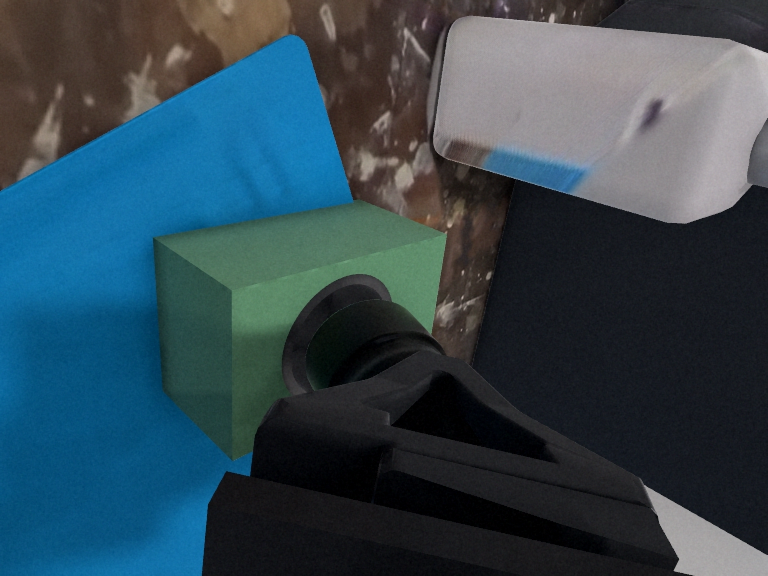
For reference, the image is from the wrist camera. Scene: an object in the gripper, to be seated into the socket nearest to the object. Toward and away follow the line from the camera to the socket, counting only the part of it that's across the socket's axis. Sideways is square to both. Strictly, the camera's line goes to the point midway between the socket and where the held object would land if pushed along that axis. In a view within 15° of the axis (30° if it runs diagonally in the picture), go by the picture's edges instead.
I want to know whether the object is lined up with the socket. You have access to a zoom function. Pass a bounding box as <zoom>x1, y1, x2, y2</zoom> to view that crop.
<zoom>200, 170, 540, 510</zoom>
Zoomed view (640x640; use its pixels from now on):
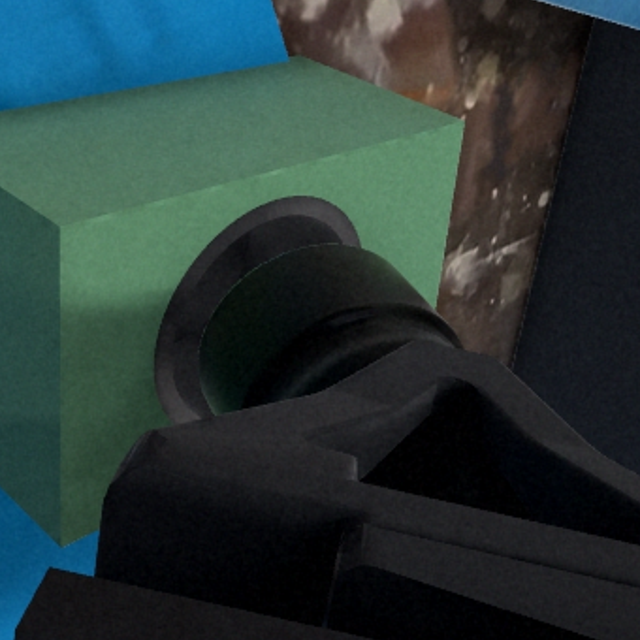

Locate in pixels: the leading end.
(308, 341)

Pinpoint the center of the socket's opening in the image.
(266, 320)

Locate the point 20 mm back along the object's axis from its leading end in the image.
(350, 401)

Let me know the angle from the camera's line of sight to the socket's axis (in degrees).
51.1 degrees

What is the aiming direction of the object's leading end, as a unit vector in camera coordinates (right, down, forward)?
[-0.40, -0.44, 0.80]

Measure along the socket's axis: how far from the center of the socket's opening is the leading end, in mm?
14.2 mm

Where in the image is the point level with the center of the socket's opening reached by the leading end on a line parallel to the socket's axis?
(259, 310)

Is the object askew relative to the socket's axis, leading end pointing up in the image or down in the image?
Up

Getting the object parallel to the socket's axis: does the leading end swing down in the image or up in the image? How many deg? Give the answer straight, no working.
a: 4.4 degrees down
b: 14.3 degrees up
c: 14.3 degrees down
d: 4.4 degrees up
c

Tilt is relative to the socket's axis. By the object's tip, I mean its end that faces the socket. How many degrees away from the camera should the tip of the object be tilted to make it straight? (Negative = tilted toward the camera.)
-15.3°

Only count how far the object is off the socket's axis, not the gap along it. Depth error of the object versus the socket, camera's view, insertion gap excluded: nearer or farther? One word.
nearer

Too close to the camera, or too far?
Too close.

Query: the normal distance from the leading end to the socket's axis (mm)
3.8 mm
